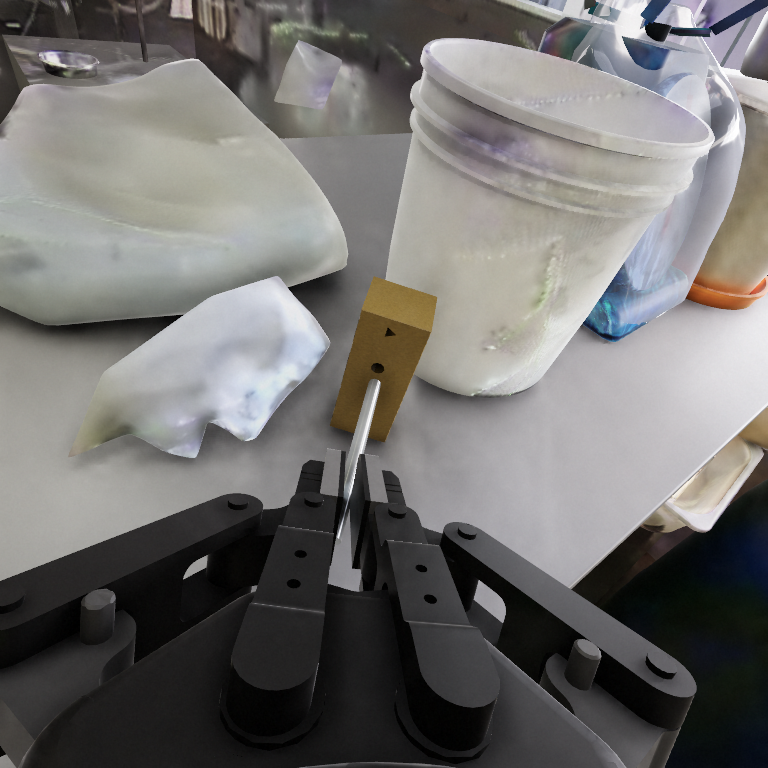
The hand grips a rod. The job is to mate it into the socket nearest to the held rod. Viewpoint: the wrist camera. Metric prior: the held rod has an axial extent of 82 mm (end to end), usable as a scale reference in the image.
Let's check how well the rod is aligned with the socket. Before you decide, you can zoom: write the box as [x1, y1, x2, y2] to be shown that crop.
[320, 350, 420, 450]
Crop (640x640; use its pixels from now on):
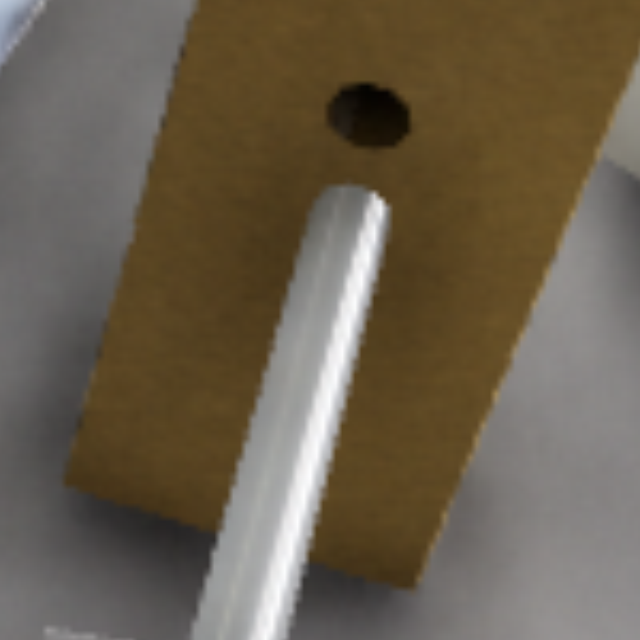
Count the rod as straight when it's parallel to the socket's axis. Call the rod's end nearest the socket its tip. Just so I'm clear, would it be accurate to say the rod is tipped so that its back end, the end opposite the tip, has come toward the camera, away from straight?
Yes
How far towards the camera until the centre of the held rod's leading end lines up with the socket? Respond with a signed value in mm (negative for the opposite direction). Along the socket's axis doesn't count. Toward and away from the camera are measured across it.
4.6
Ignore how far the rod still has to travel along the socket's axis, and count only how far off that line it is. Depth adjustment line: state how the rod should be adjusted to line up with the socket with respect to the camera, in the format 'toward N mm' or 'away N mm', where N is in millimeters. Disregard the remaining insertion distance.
toward 4.6 mm
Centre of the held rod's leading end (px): (351, 214)
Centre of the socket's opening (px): (369, 117)
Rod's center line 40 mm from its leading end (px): (240, 625)
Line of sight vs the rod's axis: 42 degrees
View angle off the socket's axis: 42 degrees
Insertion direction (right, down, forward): [0.17, -0.67, 0.72]
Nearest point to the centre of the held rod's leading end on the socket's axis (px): (354, 167)
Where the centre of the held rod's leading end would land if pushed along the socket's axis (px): (365, 163)
